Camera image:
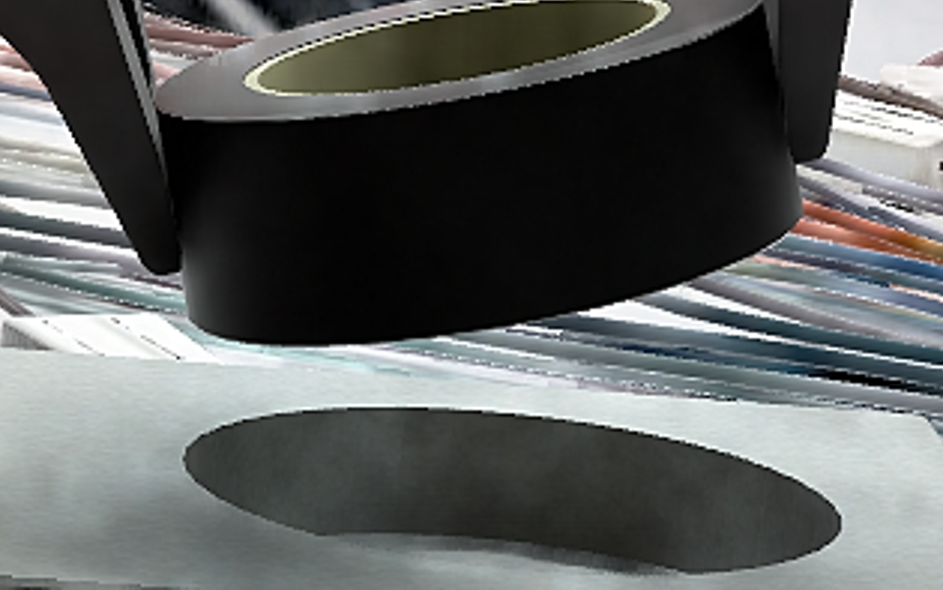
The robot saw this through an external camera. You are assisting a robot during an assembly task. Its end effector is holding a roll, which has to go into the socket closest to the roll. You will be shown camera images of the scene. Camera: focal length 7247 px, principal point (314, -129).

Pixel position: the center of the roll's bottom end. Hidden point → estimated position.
(495, 265)
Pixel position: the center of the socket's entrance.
(512, 487)
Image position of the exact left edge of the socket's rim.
(183, 454)
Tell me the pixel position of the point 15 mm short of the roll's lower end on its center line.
(467, 106)
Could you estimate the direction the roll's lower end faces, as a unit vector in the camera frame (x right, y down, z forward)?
[0.17, 0.97, 0.14]
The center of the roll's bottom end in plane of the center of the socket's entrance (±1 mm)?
No
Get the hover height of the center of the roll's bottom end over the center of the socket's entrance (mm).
20.7
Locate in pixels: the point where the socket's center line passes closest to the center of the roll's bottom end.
(534, 269)
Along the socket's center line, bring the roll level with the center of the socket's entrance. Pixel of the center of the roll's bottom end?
(473, 484)
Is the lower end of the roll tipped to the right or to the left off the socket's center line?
Right
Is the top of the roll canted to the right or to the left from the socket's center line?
Left
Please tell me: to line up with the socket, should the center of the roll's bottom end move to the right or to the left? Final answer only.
Right
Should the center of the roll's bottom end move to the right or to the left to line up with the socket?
Right
